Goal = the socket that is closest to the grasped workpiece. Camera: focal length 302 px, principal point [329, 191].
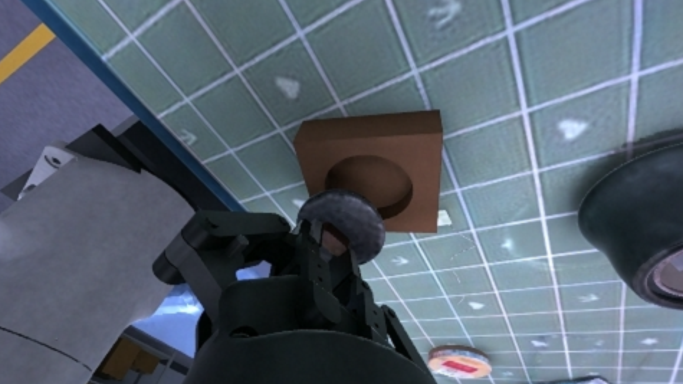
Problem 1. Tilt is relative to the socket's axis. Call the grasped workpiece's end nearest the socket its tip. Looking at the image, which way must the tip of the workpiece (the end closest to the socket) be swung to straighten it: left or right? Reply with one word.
left

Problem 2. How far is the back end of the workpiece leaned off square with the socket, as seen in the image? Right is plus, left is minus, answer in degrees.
-5°

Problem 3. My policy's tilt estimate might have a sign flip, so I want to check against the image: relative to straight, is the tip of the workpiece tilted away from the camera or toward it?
The tip is tilted away from the camera.

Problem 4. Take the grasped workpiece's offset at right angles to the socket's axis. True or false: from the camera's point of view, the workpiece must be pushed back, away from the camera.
False
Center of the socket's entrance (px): [367, 191]
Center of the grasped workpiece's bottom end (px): [343, 221]
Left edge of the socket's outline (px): [324, 183]
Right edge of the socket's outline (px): [411, 198]
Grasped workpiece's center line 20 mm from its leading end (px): [336, 238]
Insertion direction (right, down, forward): [0.18, -0.67, 0.72]
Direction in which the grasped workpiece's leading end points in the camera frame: [0.25, -0.48, 0.84]
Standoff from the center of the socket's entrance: 15.4 mm
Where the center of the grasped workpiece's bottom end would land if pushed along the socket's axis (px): [346, 205]
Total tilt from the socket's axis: 14 deg
